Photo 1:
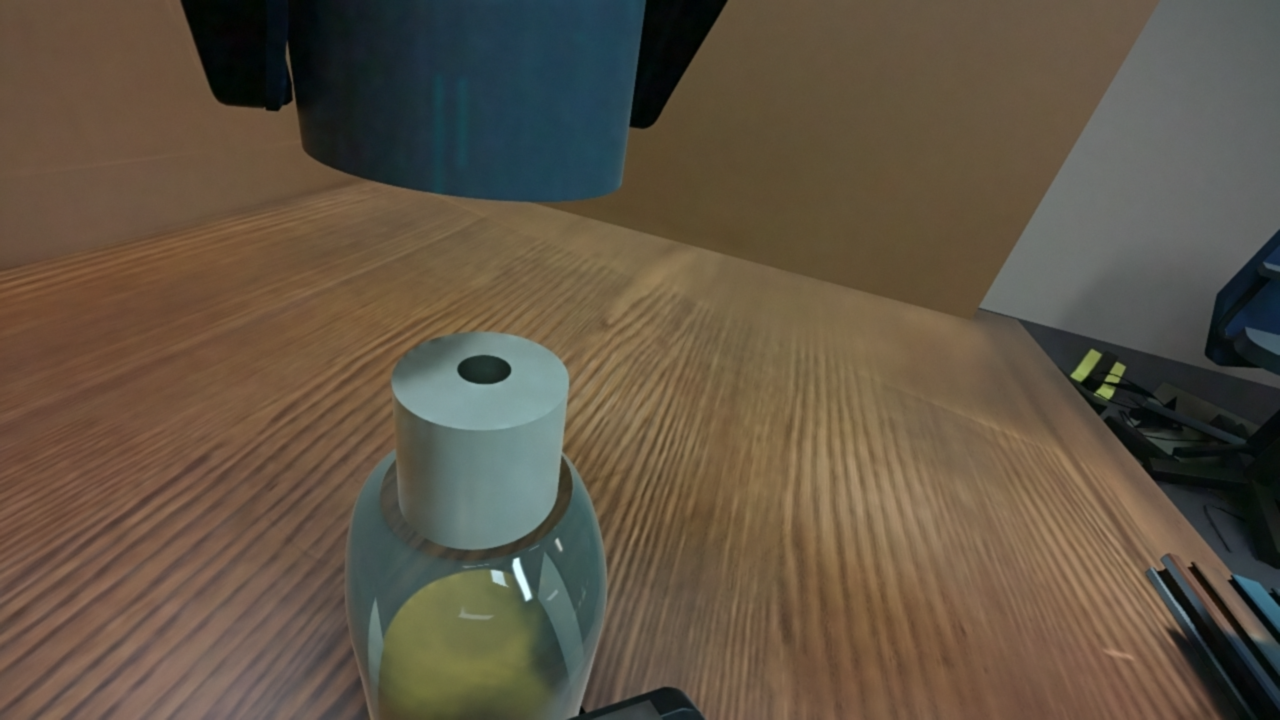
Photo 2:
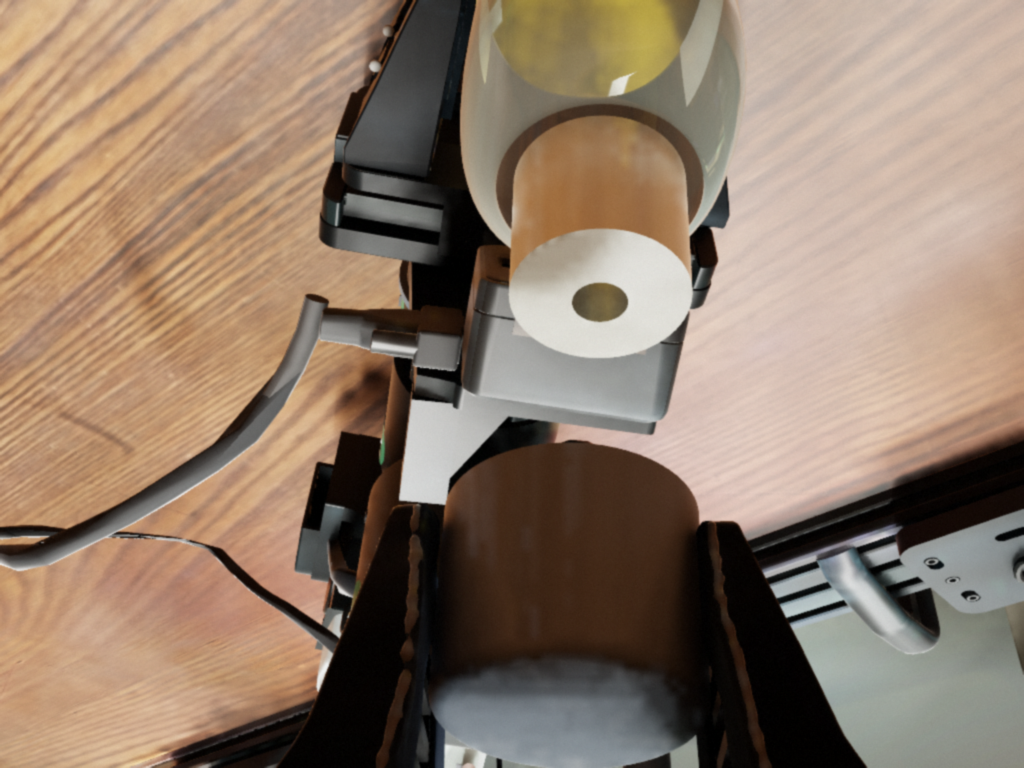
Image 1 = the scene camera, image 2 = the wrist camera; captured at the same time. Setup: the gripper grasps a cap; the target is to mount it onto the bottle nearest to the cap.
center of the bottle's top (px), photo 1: (484, 369)
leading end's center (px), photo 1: (476, 157)
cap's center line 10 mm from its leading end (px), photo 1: (477, 52)
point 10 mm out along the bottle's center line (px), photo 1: (486, 312)
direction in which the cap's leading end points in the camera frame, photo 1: [-0.17, 0.84, 0.51]
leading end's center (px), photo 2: (570, 520)
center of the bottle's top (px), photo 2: (600, 302)
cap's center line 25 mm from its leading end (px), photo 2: (568, 708)
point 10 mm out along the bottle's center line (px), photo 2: (600, 355)
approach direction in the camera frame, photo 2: [0.05, -0.77, 0.64]
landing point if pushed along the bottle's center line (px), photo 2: (574, 330)
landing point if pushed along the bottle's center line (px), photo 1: (473, 396)
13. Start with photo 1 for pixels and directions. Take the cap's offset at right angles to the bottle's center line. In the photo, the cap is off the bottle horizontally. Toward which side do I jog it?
The right side
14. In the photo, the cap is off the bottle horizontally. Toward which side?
The left side
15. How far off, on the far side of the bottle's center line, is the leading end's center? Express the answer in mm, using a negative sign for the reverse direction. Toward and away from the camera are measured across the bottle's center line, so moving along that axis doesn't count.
-7
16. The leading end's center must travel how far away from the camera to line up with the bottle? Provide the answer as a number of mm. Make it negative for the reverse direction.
7
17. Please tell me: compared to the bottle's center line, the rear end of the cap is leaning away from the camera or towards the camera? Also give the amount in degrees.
away, 1°
